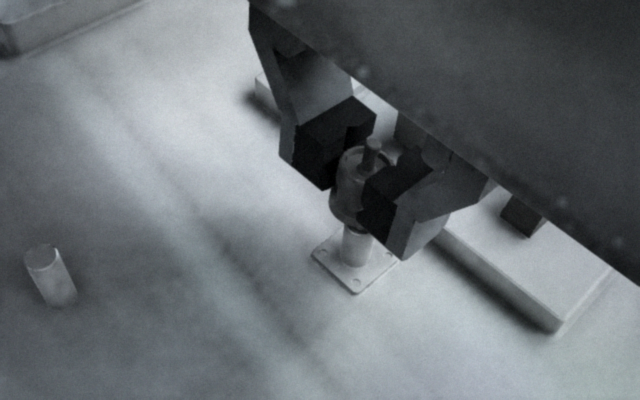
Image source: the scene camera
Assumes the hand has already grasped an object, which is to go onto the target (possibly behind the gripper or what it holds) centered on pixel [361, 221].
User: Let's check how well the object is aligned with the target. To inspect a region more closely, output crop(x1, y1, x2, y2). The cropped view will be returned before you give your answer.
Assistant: crop(280, 140, 430, 290)
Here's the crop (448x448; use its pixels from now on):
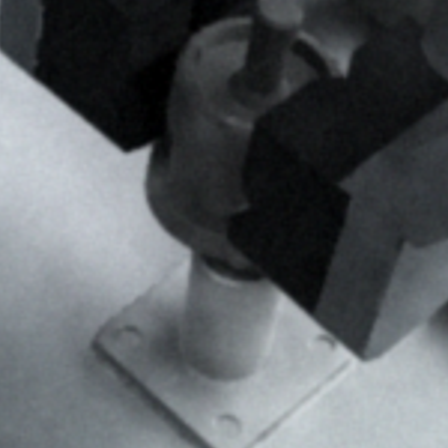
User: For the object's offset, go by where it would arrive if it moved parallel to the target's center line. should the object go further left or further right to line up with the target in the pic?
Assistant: further right
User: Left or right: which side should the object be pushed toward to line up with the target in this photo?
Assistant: right
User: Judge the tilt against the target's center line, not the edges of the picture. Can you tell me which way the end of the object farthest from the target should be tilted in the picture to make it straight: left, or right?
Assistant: Left
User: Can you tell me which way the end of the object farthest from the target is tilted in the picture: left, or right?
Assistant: Right
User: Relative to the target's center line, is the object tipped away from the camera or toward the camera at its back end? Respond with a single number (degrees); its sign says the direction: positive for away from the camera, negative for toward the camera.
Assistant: 4
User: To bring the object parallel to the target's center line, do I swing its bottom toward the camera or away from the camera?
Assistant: away
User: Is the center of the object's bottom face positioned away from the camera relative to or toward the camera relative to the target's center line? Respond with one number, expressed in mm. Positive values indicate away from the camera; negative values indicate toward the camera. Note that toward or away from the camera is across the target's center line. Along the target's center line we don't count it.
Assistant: 4
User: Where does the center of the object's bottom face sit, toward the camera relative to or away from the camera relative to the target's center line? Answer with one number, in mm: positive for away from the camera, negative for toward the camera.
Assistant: 4
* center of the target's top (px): (242, 244)
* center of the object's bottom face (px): (229, 196)
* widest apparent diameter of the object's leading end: 175 px
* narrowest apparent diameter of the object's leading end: 129 px
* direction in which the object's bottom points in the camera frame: [-0.13, 0.65, 0.75]
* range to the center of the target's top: 16.3 cm
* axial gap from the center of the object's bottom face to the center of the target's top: 1 mm
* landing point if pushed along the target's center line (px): (228, 206)
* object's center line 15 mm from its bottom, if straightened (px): (248, 82)
